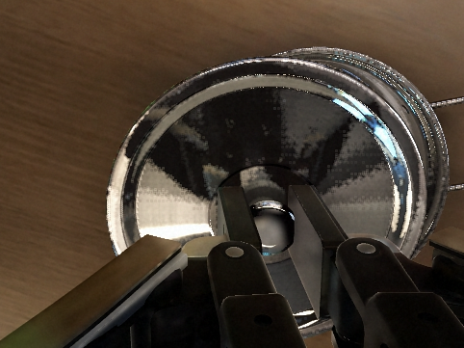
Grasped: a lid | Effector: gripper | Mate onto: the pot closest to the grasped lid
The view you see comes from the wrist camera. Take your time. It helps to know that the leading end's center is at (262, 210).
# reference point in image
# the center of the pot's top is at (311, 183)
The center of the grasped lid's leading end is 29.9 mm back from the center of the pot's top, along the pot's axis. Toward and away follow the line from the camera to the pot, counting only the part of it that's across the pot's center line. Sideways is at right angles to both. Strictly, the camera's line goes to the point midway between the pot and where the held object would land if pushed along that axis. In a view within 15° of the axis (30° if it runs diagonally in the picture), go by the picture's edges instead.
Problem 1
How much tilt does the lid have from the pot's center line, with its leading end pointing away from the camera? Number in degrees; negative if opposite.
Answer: -5
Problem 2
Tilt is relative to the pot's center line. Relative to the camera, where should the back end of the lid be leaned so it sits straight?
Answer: Toward the camera
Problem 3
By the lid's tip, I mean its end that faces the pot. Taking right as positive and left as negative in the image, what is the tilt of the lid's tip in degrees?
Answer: 4°
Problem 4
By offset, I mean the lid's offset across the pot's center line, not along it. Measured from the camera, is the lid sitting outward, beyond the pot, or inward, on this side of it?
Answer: Inward
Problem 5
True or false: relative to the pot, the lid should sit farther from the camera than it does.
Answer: True
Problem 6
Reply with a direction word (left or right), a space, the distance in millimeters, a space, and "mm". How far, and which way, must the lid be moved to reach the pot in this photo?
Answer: right 18.7 mm
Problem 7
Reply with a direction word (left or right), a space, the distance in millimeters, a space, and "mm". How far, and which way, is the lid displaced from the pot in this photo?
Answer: left 18.7 mm
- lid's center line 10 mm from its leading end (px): (267, 226)
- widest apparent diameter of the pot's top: 276 px
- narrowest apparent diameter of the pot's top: 255 px
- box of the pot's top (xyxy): [175, 46, 448, 304]
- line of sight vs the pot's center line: 23°
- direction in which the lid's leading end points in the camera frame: [0.04, -0.31, 0.95]
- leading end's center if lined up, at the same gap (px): (334, 214)
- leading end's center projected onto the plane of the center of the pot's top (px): (249, 179)
